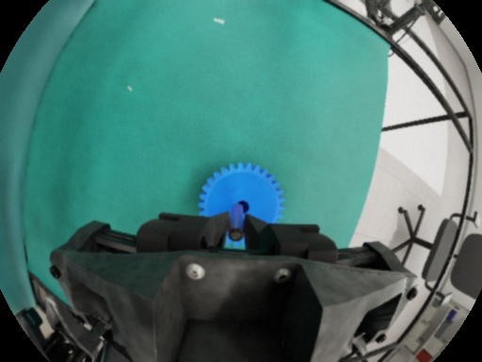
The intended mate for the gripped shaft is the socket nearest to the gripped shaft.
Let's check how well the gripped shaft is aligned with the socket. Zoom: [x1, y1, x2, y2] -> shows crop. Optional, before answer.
[200, 150, 300, 250]
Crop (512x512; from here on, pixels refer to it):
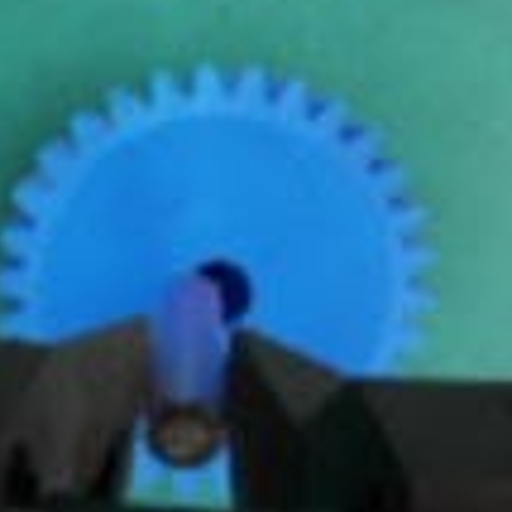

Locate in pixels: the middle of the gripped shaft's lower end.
(190, 300)

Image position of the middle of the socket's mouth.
(217, 294)

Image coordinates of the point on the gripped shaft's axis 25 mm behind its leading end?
(187, 354)

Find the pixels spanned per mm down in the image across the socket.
4.5

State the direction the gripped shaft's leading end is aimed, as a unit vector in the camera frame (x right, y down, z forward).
[0.00, -0.23, 0.97]

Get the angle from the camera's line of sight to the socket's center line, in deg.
13

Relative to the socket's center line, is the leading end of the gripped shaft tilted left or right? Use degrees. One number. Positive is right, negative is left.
4

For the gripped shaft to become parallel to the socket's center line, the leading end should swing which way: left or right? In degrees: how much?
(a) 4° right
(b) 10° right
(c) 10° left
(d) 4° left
d

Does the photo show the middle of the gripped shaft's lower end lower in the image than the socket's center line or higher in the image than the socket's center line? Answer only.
Higher

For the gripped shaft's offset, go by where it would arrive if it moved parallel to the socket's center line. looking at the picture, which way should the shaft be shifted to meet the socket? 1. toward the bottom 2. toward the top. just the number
1

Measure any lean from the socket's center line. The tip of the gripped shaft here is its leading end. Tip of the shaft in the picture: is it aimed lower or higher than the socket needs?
higher

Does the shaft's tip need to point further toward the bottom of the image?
Yes
